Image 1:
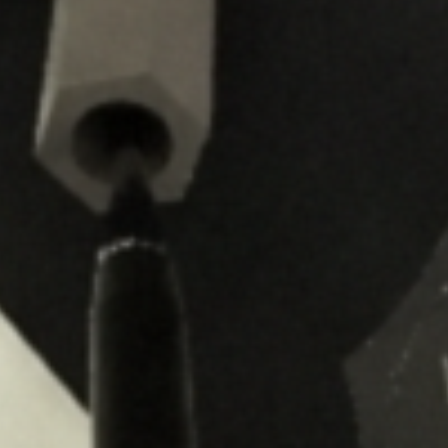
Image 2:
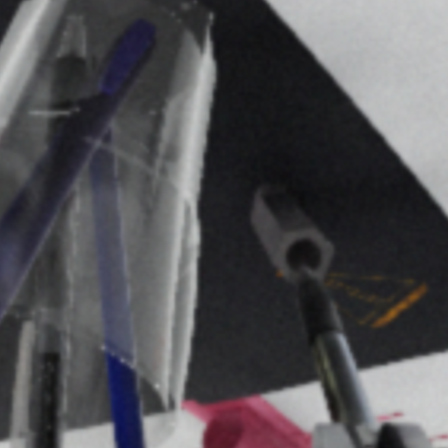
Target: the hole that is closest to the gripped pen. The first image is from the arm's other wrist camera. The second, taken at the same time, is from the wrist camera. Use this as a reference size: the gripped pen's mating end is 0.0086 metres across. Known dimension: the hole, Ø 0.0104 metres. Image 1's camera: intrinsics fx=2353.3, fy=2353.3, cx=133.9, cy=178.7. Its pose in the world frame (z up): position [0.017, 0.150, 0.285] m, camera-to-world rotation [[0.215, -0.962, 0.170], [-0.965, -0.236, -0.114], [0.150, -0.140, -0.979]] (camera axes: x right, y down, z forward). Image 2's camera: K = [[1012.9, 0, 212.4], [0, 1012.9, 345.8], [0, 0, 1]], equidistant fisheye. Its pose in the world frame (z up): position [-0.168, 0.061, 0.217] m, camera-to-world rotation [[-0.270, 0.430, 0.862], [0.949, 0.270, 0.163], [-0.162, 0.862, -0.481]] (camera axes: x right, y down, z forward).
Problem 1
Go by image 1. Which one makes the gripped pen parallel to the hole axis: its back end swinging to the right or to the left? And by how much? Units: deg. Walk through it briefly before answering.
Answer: Leading end at (129, 153)
30 mm back along its center line: (138, 341)
If it were straight, that would be at (115, 343)
The difference has a component of 23.0 px to the right
At about 11.32 px/mm, that's 23.0 / 11.32 = 2.0 mm
Its back end leans asin(2.0 / 30) = 4° that way, so its leading end points to the left
So: Left, 4°
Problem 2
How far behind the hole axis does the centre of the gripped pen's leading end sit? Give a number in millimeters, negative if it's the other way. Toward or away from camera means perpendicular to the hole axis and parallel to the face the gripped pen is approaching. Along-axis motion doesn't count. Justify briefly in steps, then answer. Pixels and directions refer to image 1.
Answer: Image 1: leading end at (129, 153), hole at (121, 144)
Image 2: leading end at (302, 267), hole at (303, 256)
Let g be the gap along the axis, d the offset away from image 1's camera, and s the offset to the right in image 1
s ≈ 0.9 mm
In image 1 it looks 0.9 mm out along the axis: 0.56 g + 0.83 d = 0.9
In image 2 it looks 2.4 mm out along the axis: 0.28 g - 0.73 d - 0.62 s = 2.4
Solving: g = 4.9 mm, d = -2.2 mm
So: -2.2
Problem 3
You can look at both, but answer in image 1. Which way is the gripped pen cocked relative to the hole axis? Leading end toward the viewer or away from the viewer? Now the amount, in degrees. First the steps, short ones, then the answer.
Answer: If it were straight, the gripped pen would be seen about 34° from end-on
It's seen about 34° from end-on
Its back end leans 34 - 34 = 0°
So: 0°
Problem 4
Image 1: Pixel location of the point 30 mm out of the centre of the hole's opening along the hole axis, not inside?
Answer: (106, 327)
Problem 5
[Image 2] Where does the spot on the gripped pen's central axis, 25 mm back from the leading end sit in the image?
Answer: (310, 292)
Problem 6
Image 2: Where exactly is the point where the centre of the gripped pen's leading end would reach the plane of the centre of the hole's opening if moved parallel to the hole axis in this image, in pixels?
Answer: (299, 263)
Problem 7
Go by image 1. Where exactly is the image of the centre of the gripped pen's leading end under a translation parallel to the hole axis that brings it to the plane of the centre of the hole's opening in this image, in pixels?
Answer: (131, 127)
